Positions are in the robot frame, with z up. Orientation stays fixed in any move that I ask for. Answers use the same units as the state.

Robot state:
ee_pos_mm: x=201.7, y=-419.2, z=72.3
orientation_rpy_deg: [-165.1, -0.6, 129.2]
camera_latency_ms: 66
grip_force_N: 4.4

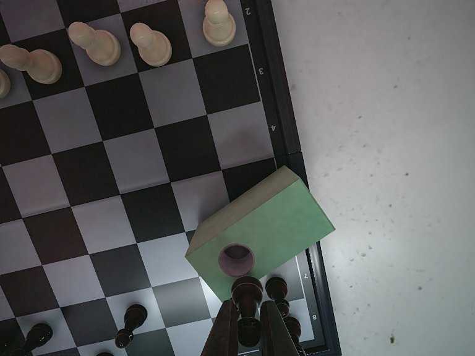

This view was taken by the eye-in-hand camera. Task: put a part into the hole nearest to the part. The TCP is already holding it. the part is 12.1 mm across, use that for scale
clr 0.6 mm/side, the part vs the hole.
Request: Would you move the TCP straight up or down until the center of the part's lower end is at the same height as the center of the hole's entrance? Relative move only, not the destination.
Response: x=0.0, y=0.0, z=-5.6
